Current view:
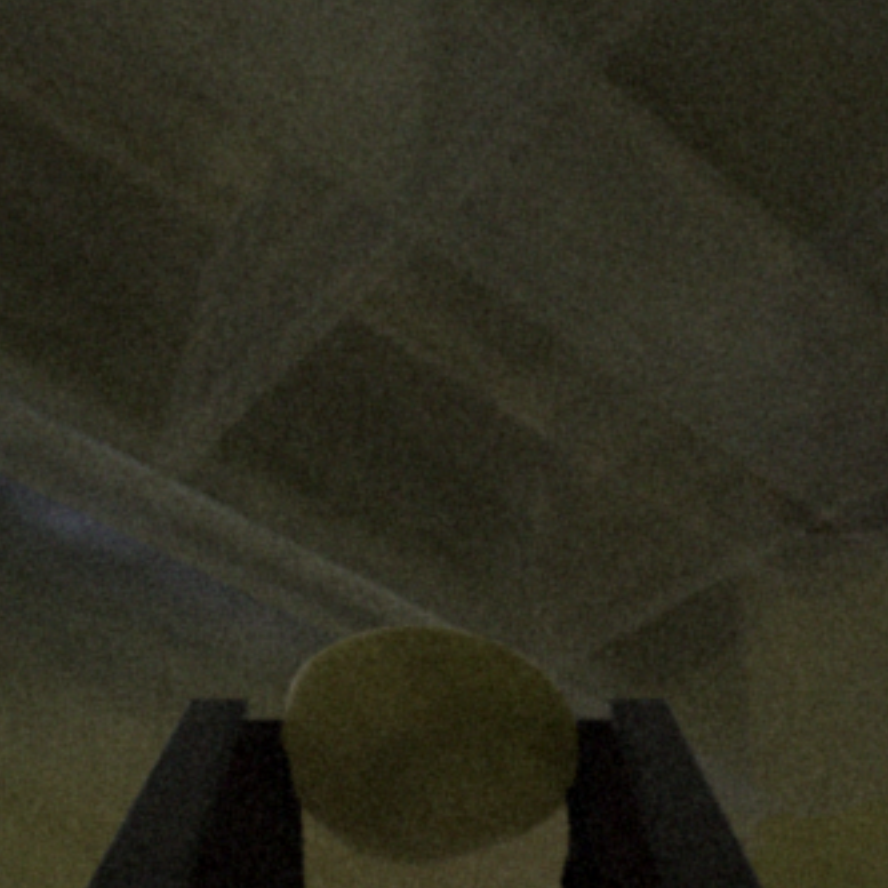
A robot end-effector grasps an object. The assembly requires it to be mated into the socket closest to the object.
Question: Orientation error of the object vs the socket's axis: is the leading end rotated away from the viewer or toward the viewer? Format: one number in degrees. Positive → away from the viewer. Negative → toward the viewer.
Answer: +15
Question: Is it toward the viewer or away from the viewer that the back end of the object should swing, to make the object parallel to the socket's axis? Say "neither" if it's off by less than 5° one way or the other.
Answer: away
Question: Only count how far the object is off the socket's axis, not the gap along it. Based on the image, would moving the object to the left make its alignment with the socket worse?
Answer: Yes
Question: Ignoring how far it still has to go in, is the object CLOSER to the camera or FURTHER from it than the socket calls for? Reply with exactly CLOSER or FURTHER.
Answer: CLOSER
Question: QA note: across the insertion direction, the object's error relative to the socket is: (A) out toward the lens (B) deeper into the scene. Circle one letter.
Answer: A
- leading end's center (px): (426, 712)
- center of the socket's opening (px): (487, 502)
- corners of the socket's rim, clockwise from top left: (164, 489), (419, 241), (818, 516), (533, 676)
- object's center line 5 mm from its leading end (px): (421, 775)
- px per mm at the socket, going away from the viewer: 9.4
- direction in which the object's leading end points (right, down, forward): [0.03, -0.65, 0.76]
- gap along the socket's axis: 18.7 mm
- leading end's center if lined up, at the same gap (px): (468, 743)
